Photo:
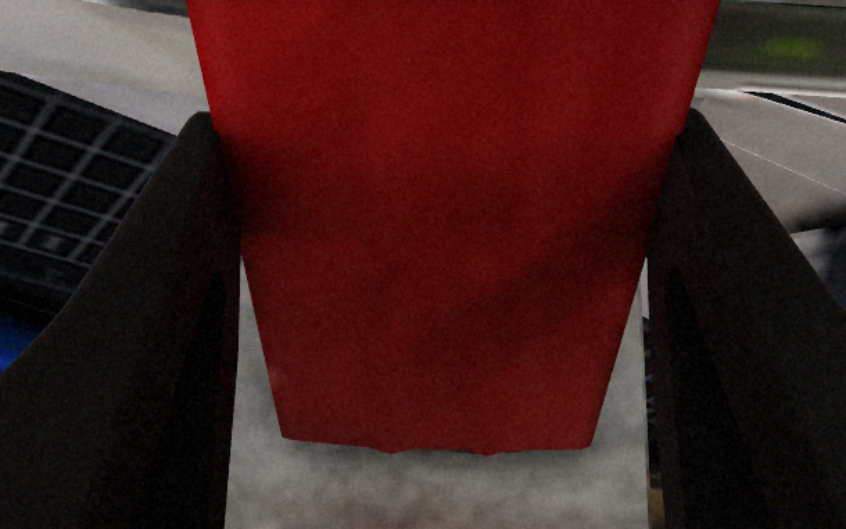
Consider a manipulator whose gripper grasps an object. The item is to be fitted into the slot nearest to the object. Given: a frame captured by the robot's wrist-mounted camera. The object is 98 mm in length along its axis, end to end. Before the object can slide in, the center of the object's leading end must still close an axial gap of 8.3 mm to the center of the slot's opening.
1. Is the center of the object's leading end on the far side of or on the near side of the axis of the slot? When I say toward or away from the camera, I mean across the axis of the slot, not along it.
near side

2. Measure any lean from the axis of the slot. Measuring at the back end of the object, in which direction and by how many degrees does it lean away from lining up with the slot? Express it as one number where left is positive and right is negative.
+5.8°

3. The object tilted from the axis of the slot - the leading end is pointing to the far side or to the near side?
near side

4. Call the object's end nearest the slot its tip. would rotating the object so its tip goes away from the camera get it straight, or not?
yes

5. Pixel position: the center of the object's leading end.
[435, 440]

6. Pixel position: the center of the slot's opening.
[432, 432]

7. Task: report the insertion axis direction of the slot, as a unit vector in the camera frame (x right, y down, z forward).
[-0.07, 0.41, 0.91]

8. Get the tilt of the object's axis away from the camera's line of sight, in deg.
24.6°

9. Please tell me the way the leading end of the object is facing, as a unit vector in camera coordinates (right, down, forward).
[0.01, 0.49, 0.87]

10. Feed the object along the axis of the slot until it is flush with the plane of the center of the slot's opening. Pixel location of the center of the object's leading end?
[430, 459]
